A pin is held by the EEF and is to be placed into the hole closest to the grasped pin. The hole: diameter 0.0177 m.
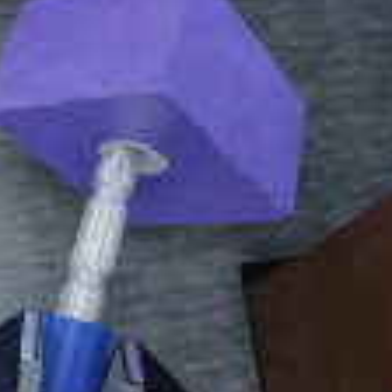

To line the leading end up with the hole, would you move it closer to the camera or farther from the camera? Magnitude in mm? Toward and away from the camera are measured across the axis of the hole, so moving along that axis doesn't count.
Hard to tell from this view: somewhere between 1.0 mm closer and 10.0 mm farther. A closer look or another angle would help.
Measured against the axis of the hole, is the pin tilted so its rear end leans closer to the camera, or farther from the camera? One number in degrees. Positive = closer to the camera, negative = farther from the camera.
-5
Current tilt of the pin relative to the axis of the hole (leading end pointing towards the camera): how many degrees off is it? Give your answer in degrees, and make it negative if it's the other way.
5
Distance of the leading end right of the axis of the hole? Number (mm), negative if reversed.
-3.8
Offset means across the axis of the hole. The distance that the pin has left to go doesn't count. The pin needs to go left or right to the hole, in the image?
Right
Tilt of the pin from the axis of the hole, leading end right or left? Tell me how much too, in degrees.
1 degree left
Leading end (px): (122, 150)
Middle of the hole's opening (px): (133, 158)
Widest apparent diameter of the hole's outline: 58 px
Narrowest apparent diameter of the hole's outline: 24 px
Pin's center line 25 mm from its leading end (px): (102, 227)
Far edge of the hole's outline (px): (129, 169)
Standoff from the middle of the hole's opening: 0.8 mm
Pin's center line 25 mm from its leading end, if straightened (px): (100, 225)
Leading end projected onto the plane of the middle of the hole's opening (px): (122, 148)
